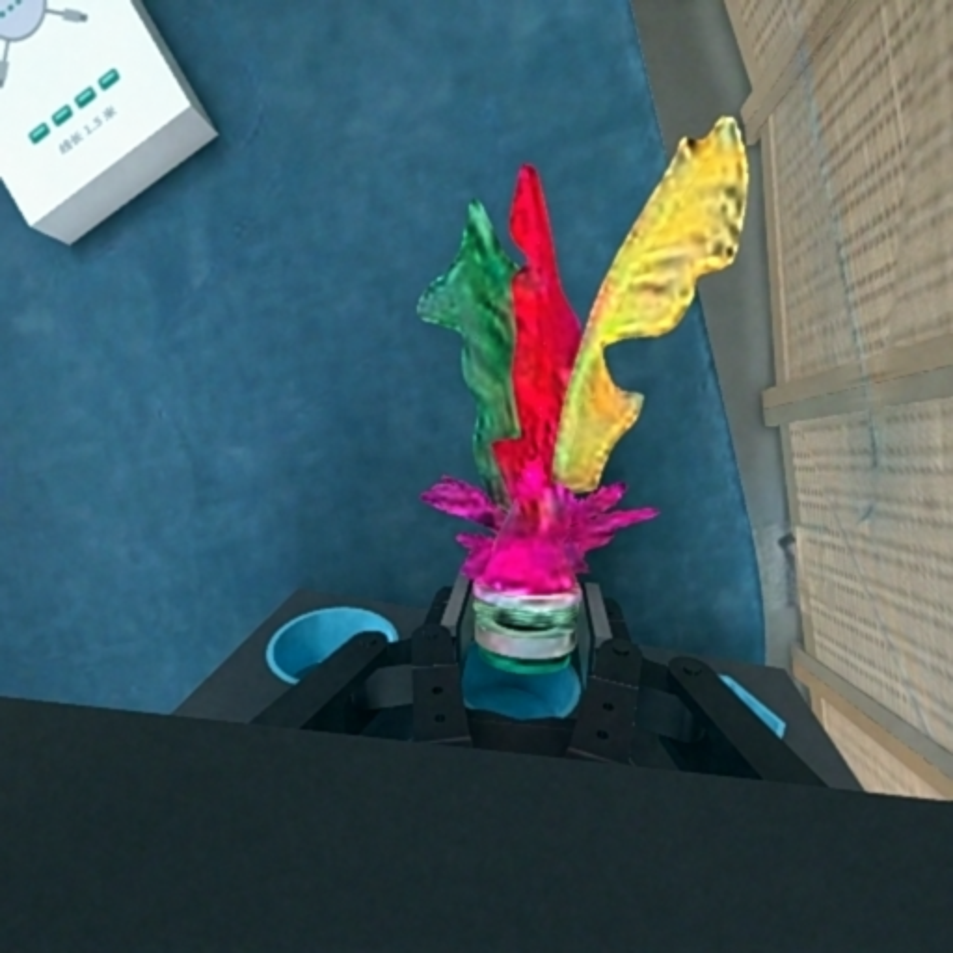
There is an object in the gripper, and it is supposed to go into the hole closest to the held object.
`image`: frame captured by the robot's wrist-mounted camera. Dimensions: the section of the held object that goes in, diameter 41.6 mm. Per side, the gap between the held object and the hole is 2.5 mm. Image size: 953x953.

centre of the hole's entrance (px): (513, 675)
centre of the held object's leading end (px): (523, 654)
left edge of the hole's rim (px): (454, 664)
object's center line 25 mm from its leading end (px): (526, 589)
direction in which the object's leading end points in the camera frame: [-0.04, 1.00, 0.03]
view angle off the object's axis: 68.3°
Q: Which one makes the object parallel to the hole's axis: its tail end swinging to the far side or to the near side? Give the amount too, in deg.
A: 15.2° to the near side
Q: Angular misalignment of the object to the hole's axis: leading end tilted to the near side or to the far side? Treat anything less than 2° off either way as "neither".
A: near side
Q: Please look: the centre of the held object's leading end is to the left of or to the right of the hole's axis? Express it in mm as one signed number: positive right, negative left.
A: 2.8
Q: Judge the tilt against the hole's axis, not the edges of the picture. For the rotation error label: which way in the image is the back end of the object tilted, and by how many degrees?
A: Left, 4.7°
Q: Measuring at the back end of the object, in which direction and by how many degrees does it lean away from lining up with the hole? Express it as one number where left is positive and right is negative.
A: +4.7°
